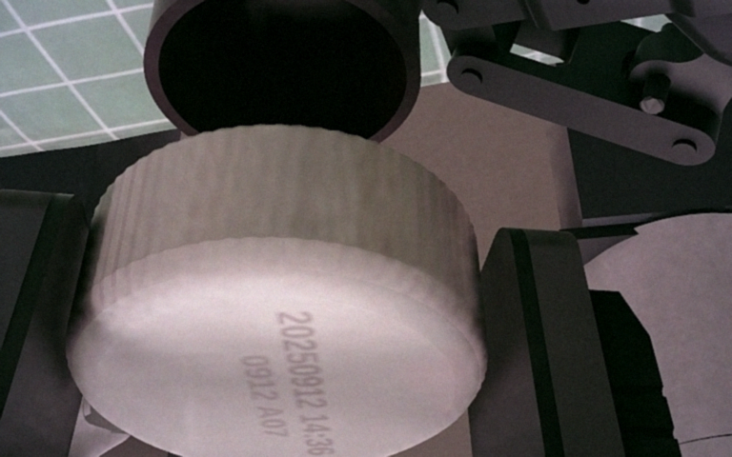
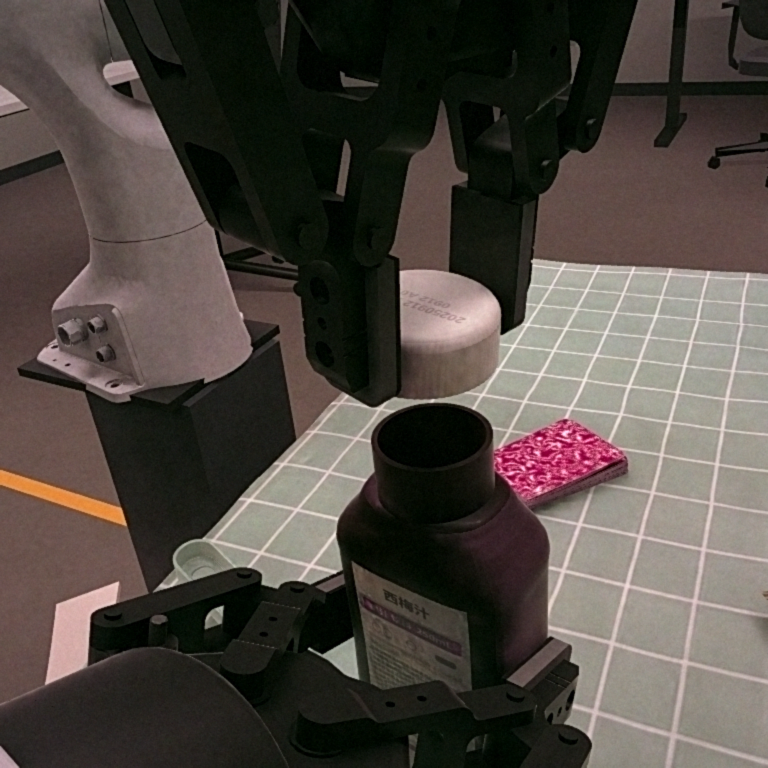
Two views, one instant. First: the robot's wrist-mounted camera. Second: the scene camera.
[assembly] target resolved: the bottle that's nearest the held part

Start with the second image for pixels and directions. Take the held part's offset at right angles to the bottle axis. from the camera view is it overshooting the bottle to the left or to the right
to the left
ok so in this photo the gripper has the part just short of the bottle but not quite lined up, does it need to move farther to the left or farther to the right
farther to the right
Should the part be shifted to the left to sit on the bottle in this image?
No
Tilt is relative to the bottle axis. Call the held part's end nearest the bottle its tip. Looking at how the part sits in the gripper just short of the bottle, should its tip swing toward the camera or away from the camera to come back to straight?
Its tip should swing 4.4° toward the camera.
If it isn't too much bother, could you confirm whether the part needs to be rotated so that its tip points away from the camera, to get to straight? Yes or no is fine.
No
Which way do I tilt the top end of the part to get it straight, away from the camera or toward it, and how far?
Away from the camera, 4.4 degrees
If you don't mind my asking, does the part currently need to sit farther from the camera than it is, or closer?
farther
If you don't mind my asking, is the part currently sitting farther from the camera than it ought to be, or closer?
closer
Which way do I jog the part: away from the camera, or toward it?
away
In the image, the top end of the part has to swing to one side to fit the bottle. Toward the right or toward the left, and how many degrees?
Toward the left, 4.1°
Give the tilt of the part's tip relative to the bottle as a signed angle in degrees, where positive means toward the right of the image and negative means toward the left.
-4.1°
